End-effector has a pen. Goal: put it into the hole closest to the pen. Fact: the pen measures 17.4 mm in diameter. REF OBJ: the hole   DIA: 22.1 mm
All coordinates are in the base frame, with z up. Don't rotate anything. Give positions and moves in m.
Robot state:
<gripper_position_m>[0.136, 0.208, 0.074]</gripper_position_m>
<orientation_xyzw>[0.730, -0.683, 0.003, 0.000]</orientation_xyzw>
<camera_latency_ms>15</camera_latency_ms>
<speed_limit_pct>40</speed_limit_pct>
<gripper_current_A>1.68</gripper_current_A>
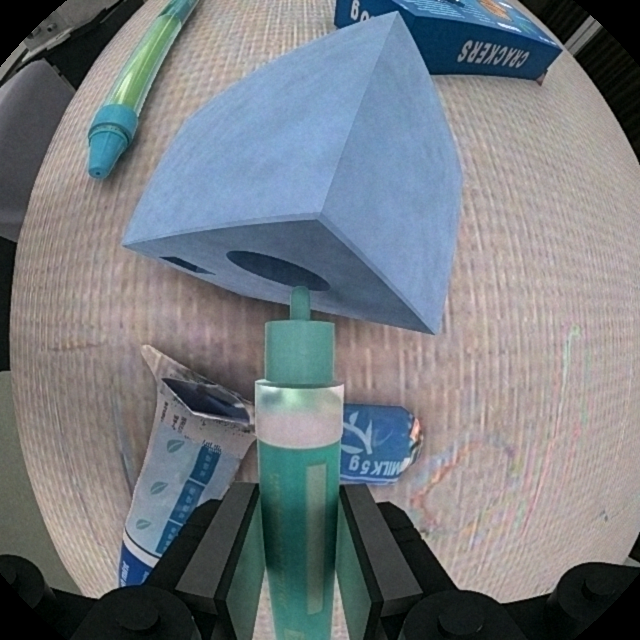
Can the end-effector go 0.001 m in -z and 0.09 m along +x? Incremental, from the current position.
[0.090, 0.000, -0.001]
